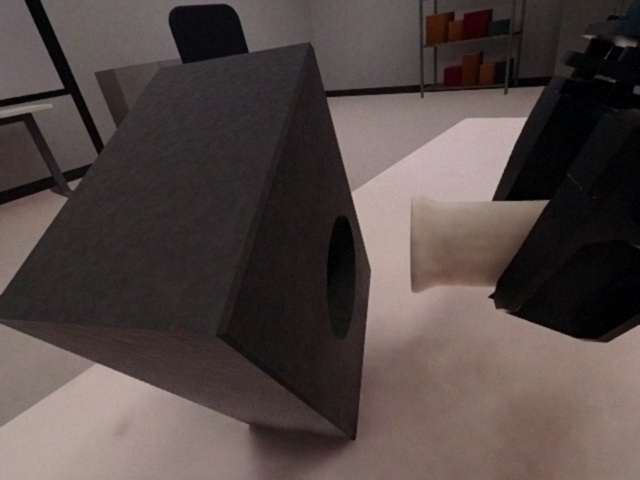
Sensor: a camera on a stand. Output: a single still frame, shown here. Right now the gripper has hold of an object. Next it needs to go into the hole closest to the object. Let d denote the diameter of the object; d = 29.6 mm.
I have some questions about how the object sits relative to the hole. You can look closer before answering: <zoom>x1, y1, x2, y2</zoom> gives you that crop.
<zoom>240, 60, 560, 380</zoom>
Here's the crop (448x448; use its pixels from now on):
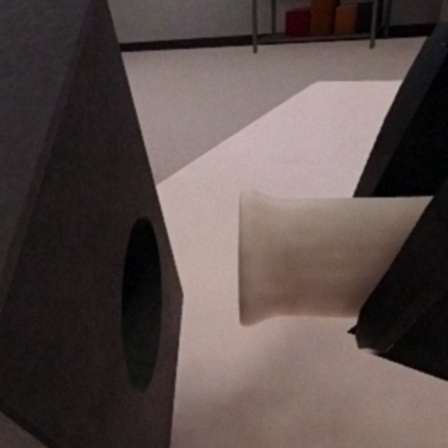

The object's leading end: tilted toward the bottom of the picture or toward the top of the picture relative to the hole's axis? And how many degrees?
1° up

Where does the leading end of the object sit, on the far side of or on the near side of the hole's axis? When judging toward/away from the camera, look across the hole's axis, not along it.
Far side

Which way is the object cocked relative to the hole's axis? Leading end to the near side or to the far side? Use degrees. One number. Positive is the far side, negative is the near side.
-1

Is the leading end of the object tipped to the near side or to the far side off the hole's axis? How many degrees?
1° to the near side

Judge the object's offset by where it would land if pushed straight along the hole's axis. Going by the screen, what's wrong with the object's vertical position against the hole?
It's high
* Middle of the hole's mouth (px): (145, 303)
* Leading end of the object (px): (240, 257)
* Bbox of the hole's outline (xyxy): [121, 216, 161, 393]
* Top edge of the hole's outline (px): (145, 216)
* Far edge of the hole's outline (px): (161, 299)
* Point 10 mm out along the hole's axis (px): (198, 304)
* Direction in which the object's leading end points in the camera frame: [-0.96, -0.01, 0.27]

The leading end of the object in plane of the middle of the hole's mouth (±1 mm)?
No
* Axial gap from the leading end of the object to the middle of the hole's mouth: 16.8 mm
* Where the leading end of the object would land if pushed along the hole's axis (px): (163, 257)
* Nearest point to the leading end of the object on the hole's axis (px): (236, 305)
